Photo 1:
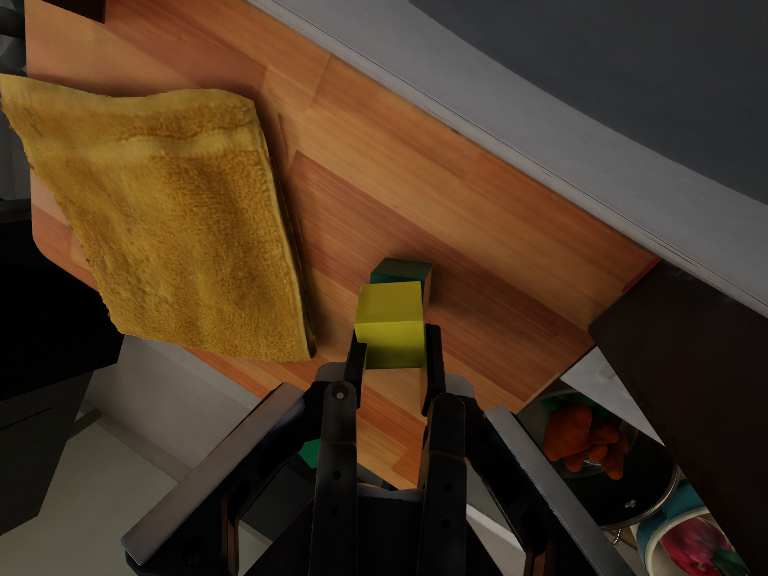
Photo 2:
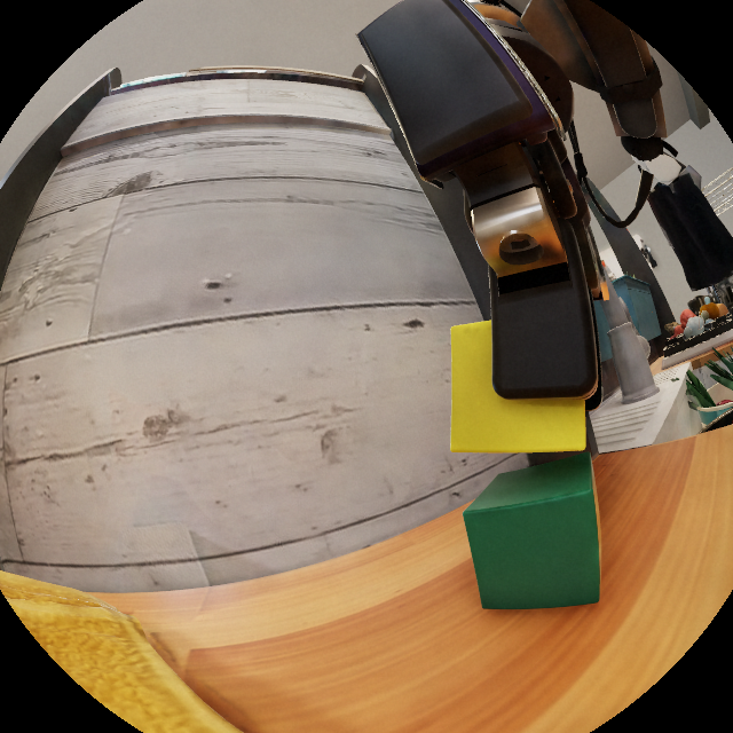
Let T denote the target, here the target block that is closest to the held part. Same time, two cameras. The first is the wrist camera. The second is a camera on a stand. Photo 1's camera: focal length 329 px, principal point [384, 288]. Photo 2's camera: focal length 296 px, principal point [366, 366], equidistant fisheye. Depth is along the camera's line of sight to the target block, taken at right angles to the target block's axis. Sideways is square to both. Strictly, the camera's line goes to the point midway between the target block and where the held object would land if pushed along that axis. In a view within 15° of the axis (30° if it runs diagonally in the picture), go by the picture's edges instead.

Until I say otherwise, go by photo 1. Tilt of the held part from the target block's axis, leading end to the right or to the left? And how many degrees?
17° left
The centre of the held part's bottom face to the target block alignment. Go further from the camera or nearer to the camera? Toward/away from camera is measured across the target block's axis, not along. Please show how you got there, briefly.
Photo 1: leading end at [393, 305], target block at [395, 301]
Photo 2: leading end at [522, 451], target block at [534, 480]
Let g be the gap along the axis, d the offset away from photo 1's camera, and s the offset to the right in photo 1
s ≈ -0.1 mm
In photo 1 it looks 2.3 mm out along the axis: 0.47 g + 0.88 d = 2.3
In photo 2 it looks 7.9 mm out along the axis: 0.96 g - 0.18 d + 0.23 s = 7.9
Solving: g = 7.9 mm, d = -1.6 mm
Answer: further
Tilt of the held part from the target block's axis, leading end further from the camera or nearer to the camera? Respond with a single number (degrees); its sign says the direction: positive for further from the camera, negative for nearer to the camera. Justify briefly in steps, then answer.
Leading end at [393, 305]
20 mm back along its center line: [391, 332]
If it were straight, that would be at [382, 323]
The difference has a component of 3.9 px further from the camera
At about 1.84 px/mm, that's 3.9 / 1.84 = 2.1 mm
Its rear end leans asin(2.1 / 20) = 6° that way, so its leading end points nearer to the camera
Answer: -6
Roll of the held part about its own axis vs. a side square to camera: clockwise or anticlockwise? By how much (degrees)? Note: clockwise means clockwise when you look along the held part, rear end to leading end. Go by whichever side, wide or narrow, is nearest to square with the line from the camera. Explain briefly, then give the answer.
Across its leading end, its midline runs from [364, 307] to [421, 304]
Square to the camera, that would run from [364, 304] to [421, 306]
So it's rolled about 7° anticlockwise
Answer: 7° anticlockwise
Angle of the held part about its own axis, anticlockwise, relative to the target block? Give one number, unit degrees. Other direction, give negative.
6
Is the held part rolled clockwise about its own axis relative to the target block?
no
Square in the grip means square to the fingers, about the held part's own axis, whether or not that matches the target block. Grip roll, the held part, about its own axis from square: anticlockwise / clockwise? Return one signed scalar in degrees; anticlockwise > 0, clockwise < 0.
11
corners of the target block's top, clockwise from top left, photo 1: [369, 272], [425, 280], [420, 330], [368, 321]
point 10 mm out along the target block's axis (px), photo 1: [390, 309]
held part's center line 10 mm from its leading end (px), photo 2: [523, 410]
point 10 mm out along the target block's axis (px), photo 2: [526, 442]
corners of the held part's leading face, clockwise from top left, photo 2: [448, 452], [481, 450], [575, 447], [586, 450]
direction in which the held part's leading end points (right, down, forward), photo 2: [-0.06, 0.97, -0.25]
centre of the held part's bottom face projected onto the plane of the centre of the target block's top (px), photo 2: [529, 480]
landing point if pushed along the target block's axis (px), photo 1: [396, 299]
